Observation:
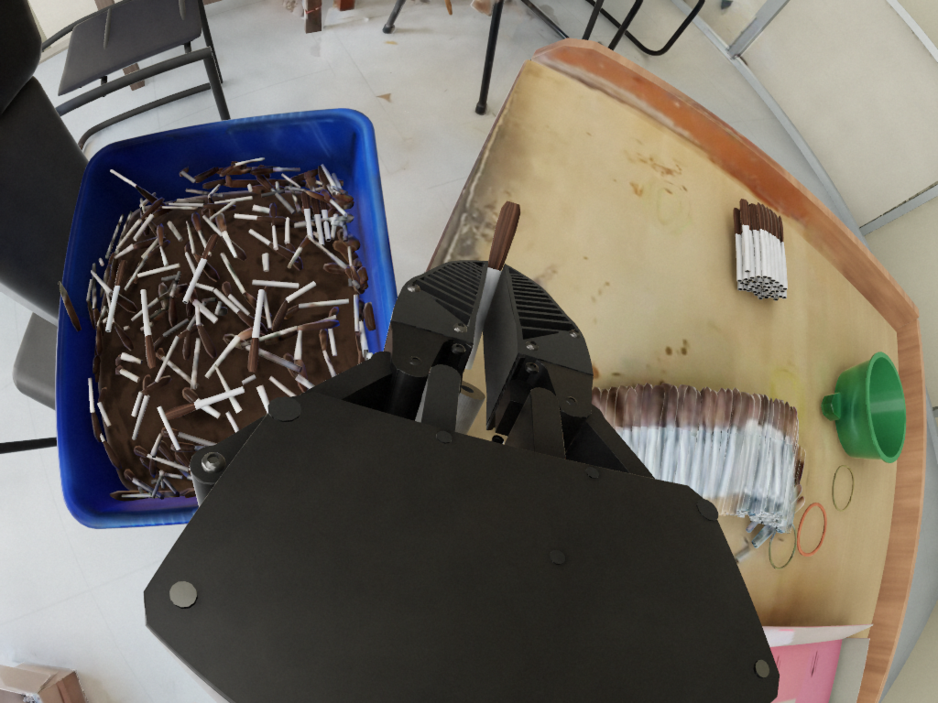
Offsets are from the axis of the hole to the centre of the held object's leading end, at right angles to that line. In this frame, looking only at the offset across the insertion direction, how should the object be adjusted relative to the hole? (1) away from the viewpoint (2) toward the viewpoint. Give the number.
1

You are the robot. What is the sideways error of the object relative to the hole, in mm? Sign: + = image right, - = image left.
-4.3 mm

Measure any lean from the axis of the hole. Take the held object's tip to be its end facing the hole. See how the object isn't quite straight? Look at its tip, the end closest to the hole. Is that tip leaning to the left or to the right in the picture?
Right

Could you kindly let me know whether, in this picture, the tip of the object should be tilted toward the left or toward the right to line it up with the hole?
The tip should be tilted toward the left.

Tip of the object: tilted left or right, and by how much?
Right by 9.5°
